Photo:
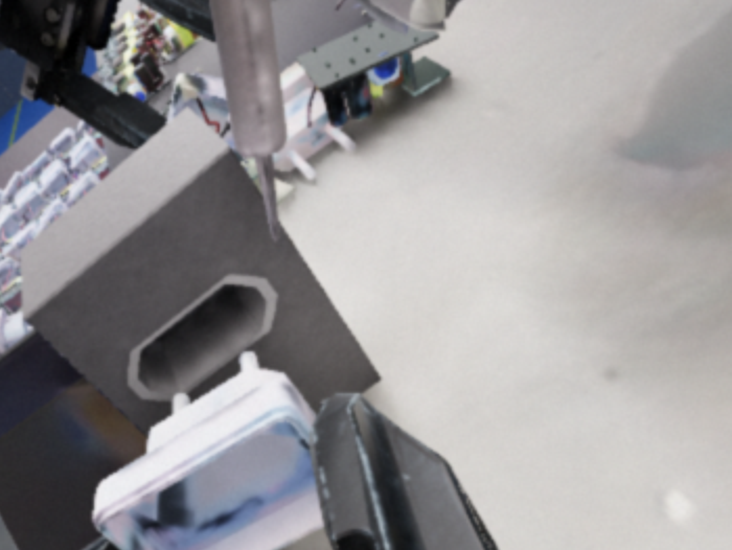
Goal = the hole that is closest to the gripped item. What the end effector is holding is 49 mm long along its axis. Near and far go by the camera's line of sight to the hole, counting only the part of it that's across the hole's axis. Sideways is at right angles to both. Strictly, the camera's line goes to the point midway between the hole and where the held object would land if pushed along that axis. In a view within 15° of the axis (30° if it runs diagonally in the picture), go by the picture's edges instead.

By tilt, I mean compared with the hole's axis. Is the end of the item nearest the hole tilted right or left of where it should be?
right
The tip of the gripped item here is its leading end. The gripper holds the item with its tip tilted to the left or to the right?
The tip is tilted to the right.
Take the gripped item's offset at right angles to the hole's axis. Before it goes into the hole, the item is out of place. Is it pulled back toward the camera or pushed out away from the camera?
Pushed out
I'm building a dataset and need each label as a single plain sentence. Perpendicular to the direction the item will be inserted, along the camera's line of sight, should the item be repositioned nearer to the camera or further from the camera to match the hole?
It should be repositioned nearer to the camera.
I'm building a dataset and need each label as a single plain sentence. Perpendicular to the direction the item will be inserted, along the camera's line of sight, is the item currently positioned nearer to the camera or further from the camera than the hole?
It is positioned further from the camera.
